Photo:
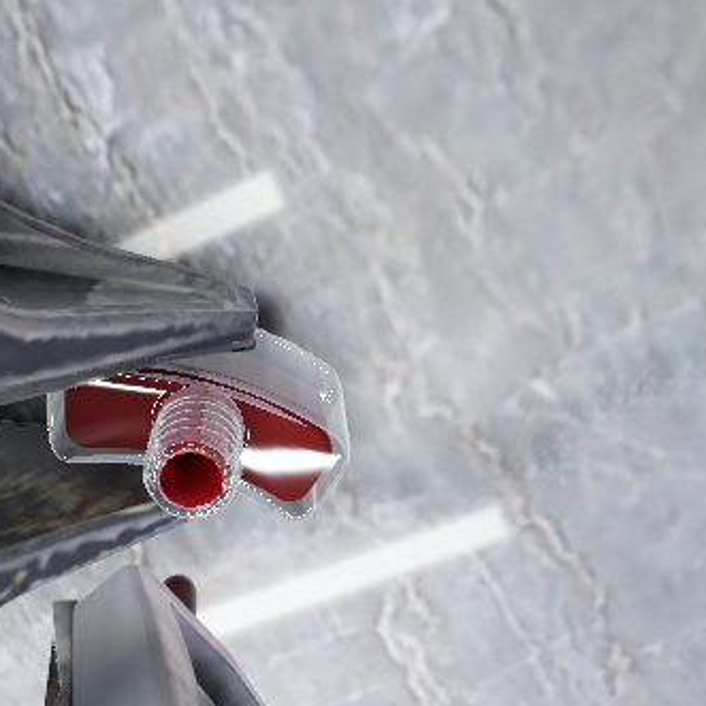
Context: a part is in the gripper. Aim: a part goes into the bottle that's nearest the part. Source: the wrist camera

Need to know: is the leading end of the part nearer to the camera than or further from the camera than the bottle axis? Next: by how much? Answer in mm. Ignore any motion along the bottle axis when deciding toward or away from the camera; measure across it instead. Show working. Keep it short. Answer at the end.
Leading end at (178, 587), bottle at (191, 480)
Gap along the axis ≈ 20.5 mm
Pushed straight in, it lands at (190, 495)
Its miss has a component of 14.5 px further from the camera
Scale that way ≈ 7.48 px/mm
Offset = 14.5 / 7.48 = 1.9 mm
So: 1.9 mm further

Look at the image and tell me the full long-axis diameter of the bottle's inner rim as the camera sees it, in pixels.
62

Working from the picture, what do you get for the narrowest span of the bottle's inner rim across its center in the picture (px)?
55

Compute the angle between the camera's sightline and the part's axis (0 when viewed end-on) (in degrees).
32

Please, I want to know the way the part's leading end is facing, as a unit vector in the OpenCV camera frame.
[-0.02, -0.46, 0.89]
